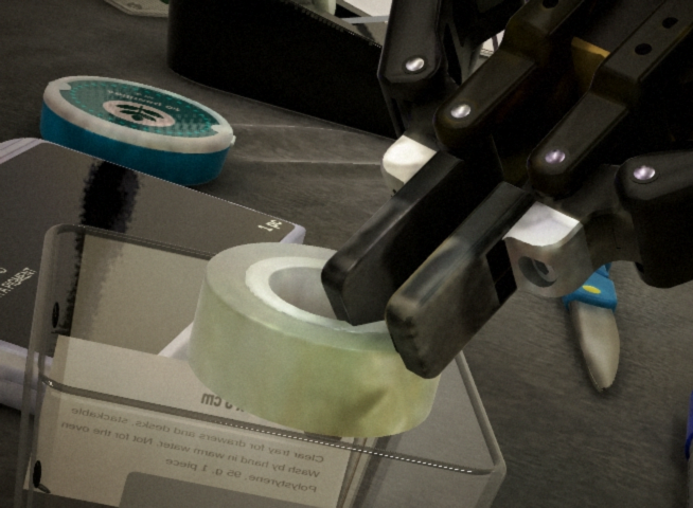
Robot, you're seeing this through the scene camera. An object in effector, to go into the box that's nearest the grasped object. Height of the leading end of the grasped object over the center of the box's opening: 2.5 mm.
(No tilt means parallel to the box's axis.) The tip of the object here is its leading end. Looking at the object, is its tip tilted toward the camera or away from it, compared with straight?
away
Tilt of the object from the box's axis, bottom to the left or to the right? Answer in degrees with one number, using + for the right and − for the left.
+1
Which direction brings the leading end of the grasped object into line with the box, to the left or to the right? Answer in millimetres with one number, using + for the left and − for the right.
+12.1
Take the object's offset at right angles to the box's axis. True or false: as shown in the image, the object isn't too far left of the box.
True
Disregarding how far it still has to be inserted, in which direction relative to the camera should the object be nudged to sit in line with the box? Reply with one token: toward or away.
away
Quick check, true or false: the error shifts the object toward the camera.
True
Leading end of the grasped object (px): [310, 377]
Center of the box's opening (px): [262, 337]
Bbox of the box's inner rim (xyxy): [37, 220, 502, 473]
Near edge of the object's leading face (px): [297, 431]
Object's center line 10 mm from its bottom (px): [320, 335]
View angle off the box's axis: 69 degrees
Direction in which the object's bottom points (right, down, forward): [-0.24, 0.91, 0.34]
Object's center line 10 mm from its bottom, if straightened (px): [322, 334]
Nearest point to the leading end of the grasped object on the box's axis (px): [265, 326]
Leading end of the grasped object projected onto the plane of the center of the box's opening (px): [307, 388]
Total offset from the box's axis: 25.5 mm
